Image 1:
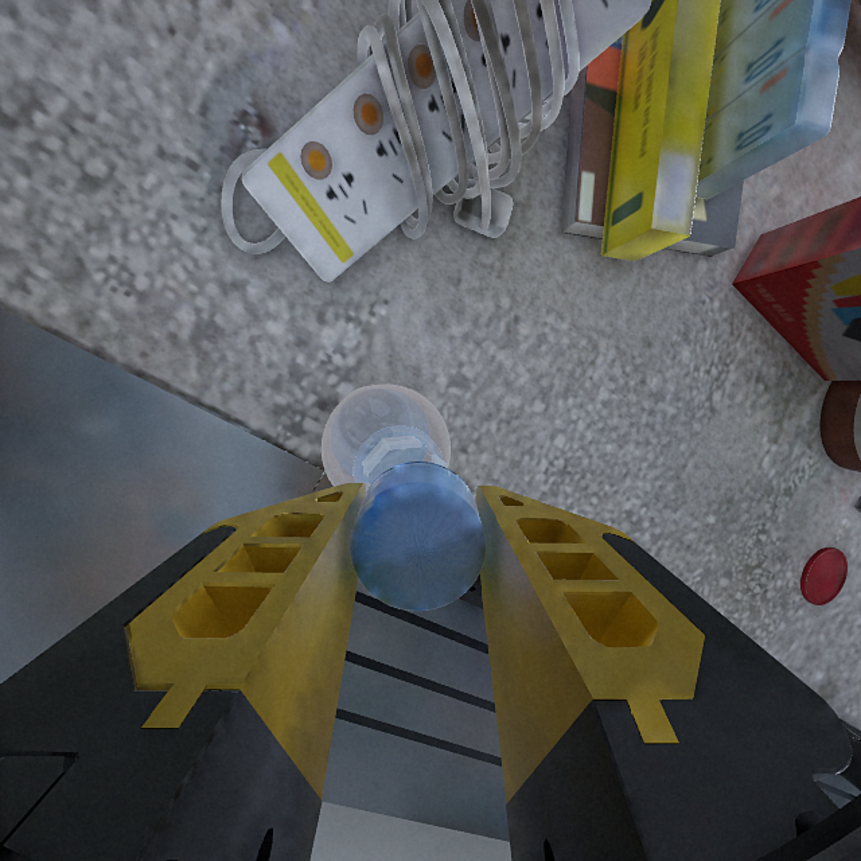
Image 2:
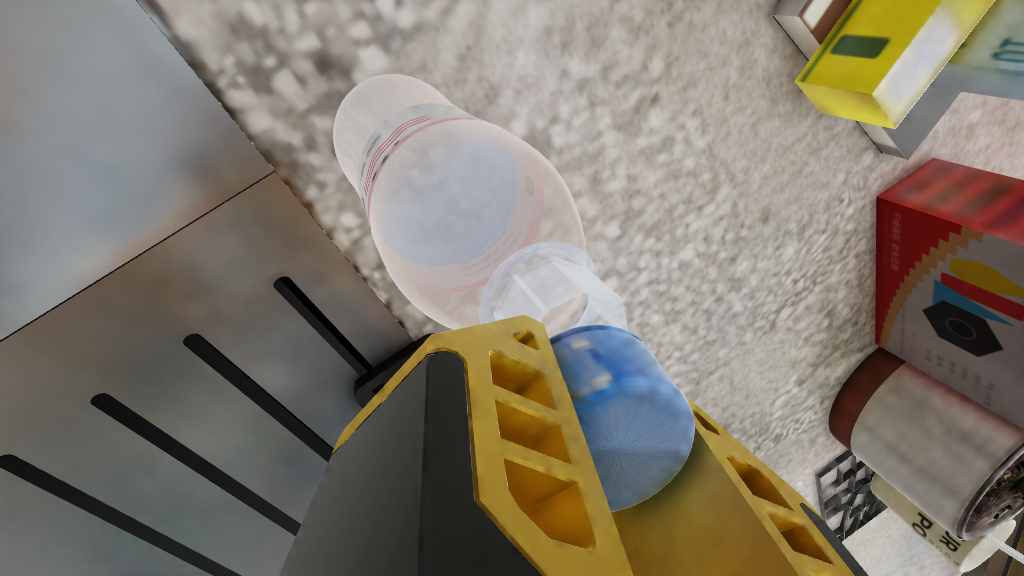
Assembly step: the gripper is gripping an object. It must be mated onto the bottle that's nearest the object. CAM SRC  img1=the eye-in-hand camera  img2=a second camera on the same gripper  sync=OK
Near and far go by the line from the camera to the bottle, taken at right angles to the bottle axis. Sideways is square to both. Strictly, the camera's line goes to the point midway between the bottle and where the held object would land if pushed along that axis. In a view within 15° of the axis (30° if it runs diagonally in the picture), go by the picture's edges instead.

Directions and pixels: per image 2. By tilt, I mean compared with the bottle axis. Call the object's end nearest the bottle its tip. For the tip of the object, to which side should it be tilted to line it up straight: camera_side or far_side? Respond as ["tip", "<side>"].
["tip", "camera_side"]
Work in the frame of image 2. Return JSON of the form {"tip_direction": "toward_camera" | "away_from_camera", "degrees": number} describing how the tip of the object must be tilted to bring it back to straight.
{"tip_direction": "toward_camera", "degrees": 10}
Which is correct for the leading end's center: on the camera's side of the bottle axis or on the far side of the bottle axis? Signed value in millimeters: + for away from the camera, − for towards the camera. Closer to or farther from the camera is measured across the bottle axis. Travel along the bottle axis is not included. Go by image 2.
4.4
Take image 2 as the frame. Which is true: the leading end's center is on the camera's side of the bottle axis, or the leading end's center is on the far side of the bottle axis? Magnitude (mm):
4.4 mm to the far side
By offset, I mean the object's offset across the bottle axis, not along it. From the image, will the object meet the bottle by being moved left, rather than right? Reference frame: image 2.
No
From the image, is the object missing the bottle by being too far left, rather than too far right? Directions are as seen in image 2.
Yes
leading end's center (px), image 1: x=419, y=516
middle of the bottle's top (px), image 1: x=407, y=485
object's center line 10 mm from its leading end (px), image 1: x=418, y=533
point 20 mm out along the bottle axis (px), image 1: x=421, y=509
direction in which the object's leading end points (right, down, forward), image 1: [-0.02, -0.15, 0.99]
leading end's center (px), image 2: x=583, y=390
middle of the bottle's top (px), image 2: x=577, y=342
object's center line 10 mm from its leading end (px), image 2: x=600, y=421
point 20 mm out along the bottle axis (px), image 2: x=629, y=400
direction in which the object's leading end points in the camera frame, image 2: [-0.19, -0.41, 0.89]
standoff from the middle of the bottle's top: 7.6 mm
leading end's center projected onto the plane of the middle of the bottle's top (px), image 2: x=566, y=369
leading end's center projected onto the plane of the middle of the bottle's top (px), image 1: x=414, y=507
